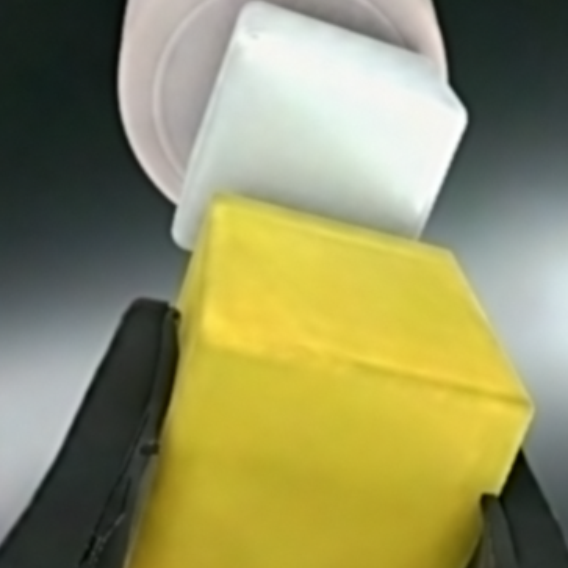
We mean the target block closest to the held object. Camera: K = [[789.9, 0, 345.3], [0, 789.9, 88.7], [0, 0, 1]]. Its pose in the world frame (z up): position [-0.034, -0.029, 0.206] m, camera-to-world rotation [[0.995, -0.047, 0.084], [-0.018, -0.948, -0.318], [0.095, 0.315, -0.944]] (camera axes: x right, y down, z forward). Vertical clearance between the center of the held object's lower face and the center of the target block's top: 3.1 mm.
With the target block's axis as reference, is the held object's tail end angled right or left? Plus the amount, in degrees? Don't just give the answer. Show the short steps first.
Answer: Leading end at (297, 329)
30 mm back along its center line: (316, 491)
If it were straight, that would be at (308, 503)
The difference has a component of 9.1 px right
At about 9.65 px/mm, that's 9.1 / 9.65 = 0.9 mm
Its tail end leans asin(0.9 / 30) = 2° that way, so its leading end points left
Answer: right, 2°
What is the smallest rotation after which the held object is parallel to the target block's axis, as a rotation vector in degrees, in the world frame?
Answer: [3, -2, 0]
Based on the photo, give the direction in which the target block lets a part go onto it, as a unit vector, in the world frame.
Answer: [0.00, 0.00, -1.00]
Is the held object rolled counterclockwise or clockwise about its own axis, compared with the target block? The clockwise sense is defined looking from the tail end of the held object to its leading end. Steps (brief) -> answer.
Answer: Across its leading end, its midline runs from (177, 302) to (410, 355)
Matched to the target block, that would run from (178, 299) to (409, 357)
So it's rolled about 2° counterclockwise
Answer: counterclockwise
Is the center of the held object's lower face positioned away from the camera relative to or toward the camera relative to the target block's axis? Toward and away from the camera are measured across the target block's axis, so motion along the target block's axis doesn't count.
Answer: away
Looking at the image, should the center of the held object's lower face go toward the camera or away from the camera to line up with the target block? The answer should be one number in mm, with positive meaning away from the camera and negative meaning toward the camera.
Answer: -20.4
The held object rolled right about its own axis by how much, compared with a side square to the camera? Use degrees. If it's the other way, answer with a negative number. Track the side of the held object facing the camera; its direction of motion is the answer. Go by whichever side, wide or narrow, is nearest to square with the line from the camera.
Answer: 23
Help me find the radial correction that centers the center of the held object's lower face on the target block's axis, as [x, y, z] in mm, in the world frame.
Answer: [4.0, 20.6, 0.0]
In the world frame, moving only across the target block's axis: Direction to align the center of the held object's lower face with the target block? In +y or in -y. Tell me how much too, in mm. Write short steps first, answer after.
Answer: Move right ≈ 5.1 mm, along [1.00, 0.05, 0.00]
Move away from the camera ≈ -20.4 mm, along [0.05, -1.00, 0.00]
y: 5.1 × 0.05 + -20.4 × -1.0 = 20.7 mm
Answer: +y, 20.7 mm
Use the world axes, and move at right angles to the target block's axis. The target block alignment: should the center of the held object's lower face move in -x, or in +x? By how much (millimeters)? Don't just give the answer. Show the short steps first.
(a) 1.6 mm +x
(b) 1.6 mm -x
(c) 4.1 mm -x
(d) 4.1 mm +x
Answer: Move right ≈ 5.1 mm, along [1.00, 0.05, 0.00]
Move away from the camera ≈ -20.4 mm, along [0.05, -1.00, 0.00]
x: 5.1 × 1.0 + -20.4 × 0.05 = 4.1 mm
Answer: d
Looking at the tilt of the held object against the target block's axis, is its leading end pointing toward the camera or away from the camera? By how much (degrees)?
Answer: away, 3°
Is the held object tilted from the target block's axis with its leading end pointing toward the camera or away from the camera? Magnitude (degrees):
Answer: away, 3°
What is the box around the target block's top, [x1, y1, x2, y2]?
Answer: [169, 40, 474, 310]
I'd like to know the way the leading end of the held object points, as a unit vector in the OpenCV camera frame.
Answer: [-0.12, -0.27, 0.96]
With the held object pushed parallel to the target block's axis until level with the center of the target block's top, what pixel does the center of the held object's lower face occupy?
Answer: (296, 316)
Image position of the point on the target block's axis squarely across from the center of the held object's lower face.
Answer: (322, 194)
